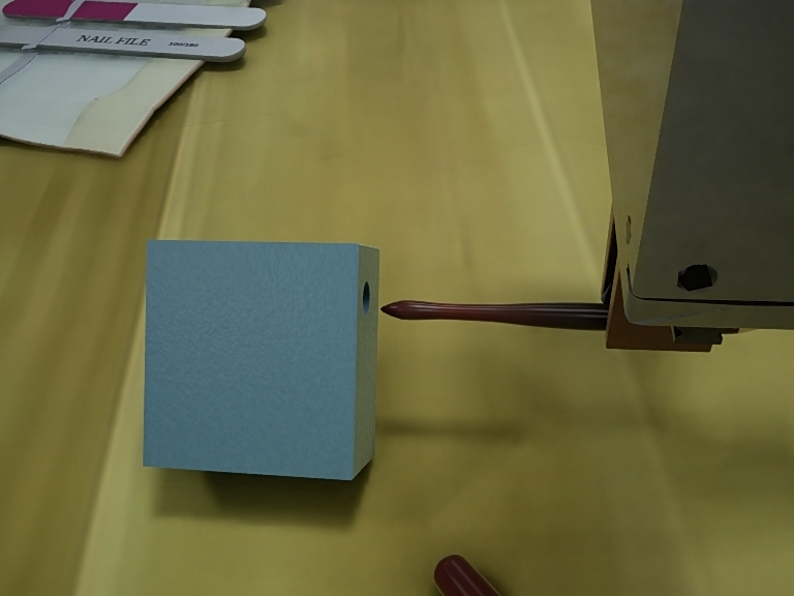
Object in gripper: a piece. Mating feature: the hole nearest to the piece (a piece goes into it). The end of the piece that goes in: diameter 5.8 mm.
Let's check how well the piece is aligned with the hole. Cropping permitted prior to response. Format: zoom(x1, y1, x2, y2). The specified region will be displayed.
zoom(330, 270, 490, 430)
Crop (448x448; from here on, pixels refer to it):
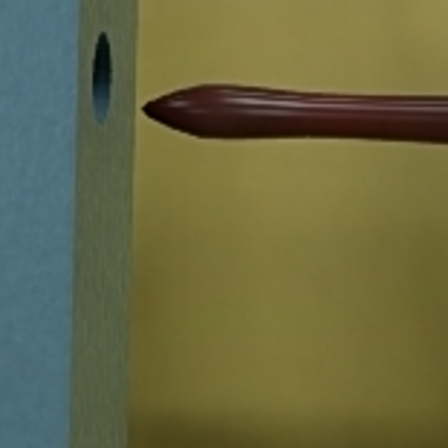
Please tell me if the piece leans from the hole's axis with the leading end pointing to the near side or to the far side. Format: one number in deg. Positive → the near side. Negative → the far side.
+2
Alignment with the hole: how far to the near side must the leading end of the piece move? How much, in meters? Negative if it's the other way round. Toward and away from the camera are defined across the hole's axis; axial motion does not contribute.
-0.0009
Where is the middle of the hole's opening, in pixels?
[102, 78]
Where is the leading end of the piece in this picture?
[140, 109]
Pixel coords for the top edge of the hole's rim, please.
[103, 31]
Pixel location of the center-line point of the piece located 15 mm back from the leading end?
[286, 114]
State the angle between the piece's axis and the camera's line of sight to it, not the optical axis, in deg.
81
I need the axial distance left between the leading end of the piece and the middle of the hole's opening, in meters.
0.0043
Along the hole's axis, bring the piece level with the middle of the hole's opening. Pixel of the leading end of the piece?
[99, 107]
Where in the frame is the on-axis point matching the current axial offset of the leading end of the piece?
[142, 79]
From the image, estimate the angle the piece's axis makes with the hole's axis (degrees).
2
